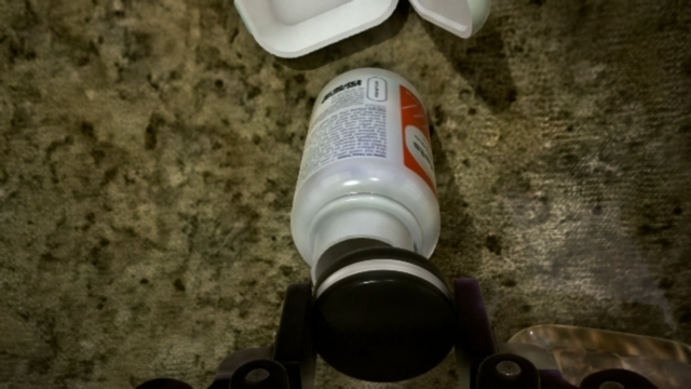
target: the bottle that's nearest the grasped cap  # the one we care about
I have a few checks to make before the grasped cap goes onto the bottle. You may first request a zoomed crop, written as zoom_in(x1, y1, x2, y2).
zoom_in(250, 159, 480, 389)
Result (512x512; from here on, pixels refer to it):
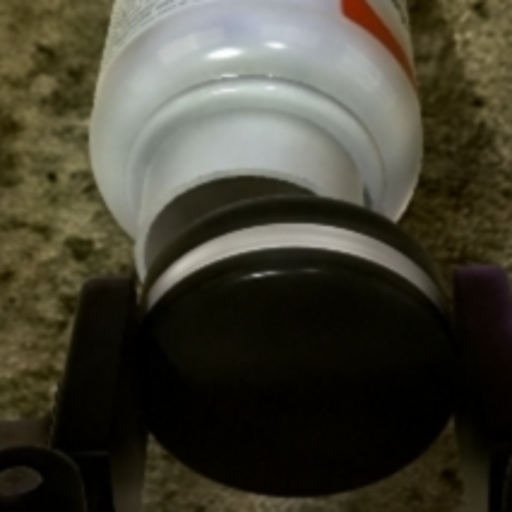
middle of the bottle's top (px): (249, 260)
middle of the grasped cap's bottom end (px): (293, 312)
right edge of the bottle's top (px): (367, 263)
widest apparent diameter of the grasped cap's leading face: 309 px
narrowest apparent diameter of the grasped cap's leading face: 227 px
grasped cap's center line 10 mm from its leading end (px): (294, 369)
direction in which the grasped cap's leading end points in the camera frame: [0.04, -0.56, 0.83]
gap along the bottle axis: 0.0103 m
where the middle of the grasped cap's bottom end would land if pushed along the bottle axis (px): (293, 259)
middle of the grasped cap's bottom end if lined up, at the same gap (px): (247, 313)
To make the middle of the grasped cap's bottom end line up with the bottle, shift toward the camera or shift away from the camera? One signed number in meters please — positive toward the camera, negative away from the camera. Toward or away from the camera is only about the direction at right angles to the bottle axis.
-0.0003
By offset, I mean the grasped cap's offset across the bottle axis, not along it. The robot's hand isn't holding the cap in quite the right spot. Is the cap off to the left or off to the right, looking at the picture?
It's off to the right.
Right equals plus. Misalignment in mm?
5.9 mm
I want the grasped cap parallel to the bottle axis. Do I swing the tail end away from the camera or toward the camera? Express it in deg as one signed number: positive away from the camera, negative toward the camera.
0
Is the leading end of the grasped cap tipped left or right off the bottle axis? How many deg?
left, 1°
